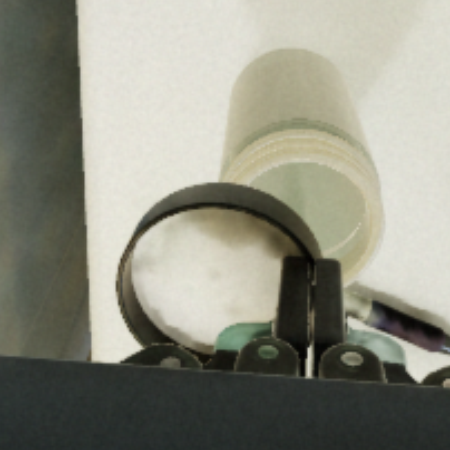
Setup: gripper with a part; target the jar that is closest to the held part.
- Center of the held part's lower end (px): (225, 270)
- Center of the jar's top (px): (302, 228)
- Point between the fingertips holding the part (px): (312, 291)
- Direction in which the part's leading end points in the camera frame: [0.11, -0.31, 0.94]
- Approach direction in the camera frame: [0.02, -0.31, 0.95]
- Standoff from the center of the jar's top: 8 mm
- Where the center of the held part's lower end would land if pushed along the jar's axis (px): (226, 256)
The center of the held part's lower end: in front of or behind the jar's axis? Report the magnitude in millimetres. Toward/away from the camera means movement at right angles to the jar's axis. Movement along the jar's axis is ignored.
8 mm behind
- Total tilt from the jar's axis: 4.6°
